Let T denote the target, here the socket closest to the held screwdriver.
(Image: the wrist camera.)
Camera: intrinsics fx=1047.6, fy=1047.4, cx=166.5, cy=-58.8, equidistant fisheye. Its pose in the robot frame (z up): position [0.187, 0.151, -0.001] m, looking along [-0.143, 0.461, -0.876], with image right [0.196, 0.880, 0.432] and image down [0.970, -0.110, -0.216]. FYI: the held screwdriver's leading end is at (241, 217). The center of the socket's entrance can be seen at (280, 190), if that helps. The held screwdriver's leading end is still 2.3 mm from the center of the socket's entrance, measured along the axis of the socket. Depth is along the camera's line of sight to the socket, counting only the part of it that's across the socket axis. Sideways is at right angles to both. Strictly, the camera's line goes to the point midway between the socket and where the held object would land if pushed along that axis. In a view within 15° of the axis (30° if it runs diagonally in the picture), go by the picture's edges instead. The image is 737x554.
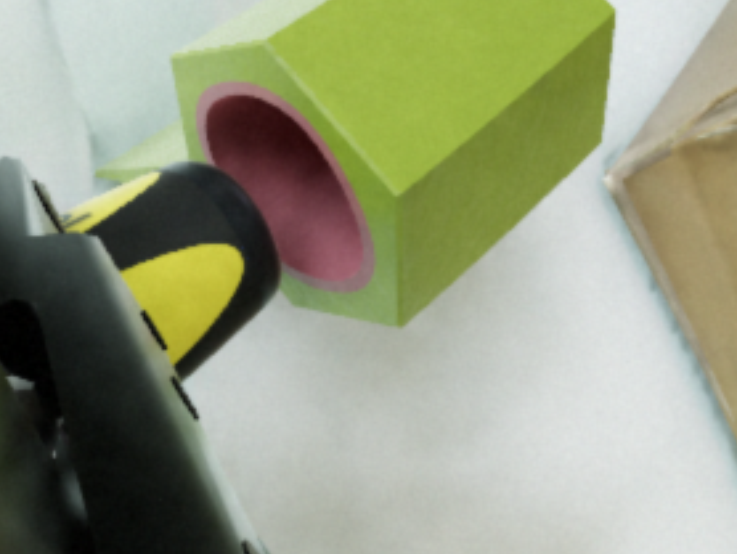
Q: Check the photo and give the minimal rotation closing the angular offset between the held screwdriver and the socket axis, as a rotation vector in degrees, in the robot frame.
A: [0, 0, 1]
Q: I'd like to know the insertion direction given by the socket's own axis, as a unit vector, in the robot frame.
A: [-0.31, 0.95, 0.00]
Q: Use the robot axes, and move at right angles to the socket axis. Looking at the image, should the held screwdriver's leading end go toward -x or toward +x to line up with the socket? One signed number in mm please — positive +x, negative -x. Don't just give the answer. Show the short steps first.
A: Move toward the bottom of the picture ≈ 0.0 mm, along [0.91, 0.30, 0.30]
Move further from the camera ≈ -9.7 mm, along [0.28, 0.09, -0.95]
x: 0.0 × 0.91 + -9.7 × 0.28 = -2.7 mm
Final answer: -2.7
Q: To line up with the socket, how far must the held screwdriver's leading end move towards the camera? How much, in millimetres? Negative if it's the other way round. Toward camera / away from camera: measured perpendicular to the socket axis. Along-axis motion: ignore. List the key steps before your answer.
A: Leading end at (241, 217), socket at (280, 190)
Gap along the axis ≈ 2.3 mm
Pushed straight in, it lands at (254, 208)
Its miss has a component of 31.8 px further from the camera
Scale that way ≈ 3.28 px/mm
Offset = 31.8 / 3.28 = 9.7 mm
Final answer: +9.7
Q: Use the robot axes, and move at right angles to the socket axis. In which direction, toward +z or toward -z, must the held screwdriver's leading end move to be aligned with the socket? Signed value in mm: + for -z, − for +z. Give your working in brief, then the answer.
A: Move toward the bottom of the picture ≈ 0.0 mm, along [0.91, 0.30, 0.30]
Move further from the camera ≈ -9.7 mm, along [0.28, 0.09, -0.95]
z: 0.0 × 0.3 + -9.7 × -0.95 = 9.2 mm
Final answer: -9.2
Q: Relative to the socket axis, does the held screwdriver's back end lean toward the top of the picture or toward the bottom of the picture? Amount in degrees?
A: Up, 1°
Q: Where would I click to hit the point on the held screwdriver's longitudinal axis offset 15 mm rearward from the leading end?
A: (155, 274)
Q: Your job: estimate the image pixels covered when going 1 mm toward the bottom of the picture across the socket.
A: 7.6
